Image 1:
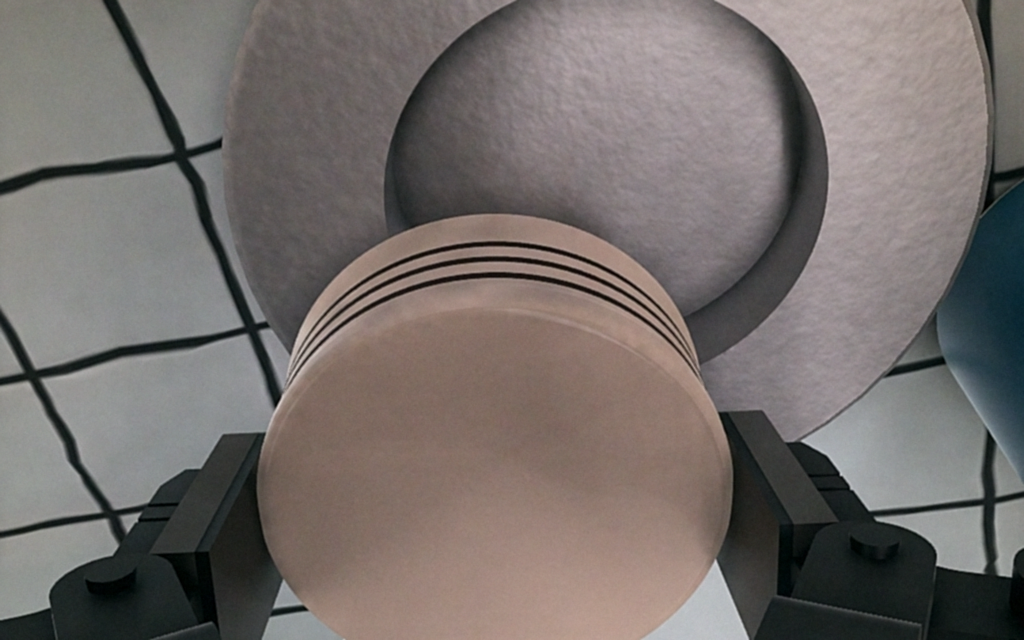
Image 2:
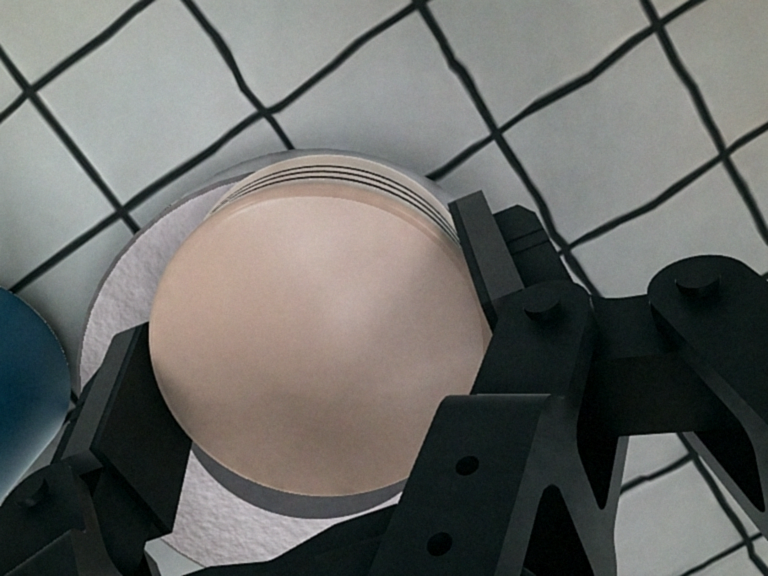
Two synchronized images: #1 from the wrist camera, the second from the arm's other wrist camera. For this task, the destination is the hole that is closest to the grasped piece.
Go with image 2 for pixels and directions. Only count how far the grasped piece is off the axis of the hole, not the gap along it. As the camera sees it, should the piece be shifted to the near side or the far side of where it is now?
the far side

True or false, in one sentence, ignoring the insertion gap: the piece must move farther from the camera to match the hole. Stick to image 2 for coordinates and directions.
True, it must move farther from the camera.

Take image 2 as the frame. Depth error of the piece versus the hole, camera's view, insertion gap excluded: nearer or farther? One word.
nearer

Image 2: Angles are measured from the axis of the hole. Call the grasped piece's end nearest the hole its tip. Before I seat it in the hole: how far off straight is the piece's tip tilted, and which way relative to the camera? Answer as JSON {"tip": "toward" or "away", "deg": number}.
{"tip": "toward", "deg": 3}
